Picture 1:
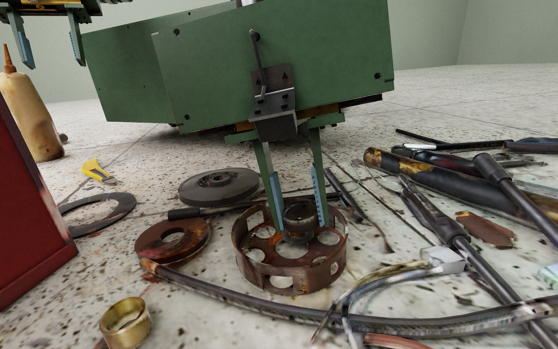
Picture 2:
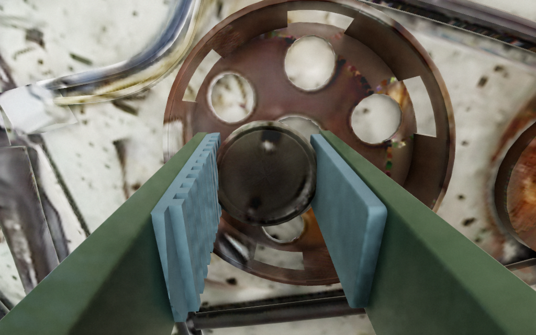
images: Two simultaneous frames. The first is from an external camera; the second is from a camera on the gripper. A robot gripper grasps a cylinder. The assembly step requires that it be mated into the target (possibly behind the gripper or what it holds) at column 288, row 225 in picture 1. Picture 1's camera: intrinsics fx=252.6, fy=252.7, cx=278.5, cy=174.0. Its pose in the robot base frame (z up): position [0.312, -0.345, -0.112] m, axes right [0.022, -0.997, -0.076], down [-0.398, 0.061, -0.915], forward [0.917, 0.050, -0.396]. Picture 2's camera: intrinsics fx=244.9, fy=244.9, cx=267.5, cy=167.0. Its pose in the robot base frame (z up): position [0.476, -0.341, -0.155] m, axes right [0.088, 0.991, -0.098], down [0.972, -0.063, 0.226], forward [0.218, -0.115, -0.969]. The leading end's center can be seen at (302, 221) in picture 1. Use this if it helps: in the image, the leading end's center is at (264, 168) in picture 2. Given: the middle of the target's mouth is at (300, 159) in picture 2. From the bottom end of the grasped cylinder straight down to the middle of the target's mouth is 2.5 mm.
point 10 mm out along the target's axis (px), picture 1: (287, 215)
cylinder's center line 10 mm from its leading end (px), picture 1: (300, 211)
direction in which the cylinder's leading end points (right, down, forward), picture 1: [0.21, 0.91, 0.35]
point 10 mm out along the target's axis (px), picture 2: (301, 165)
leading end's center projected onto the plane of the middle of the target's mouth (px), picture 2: (265, 166)
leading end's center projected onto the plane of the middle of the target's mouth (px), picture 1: (303, 223)

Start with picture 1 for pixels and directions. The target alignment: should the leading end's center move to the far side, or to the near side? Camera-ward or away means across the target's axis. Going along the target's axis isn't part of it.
near side

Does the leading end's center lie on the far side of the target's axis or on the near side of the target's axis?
far side

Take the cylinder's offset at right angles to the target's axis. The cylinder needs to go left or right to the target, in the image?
Left

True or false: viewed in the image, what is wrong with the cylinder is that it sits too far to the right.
True

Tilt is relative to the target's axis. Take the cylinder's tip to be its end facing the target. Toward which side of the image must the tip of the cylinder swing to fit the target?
Left

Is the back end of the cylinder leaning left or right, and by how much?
Left, 8°
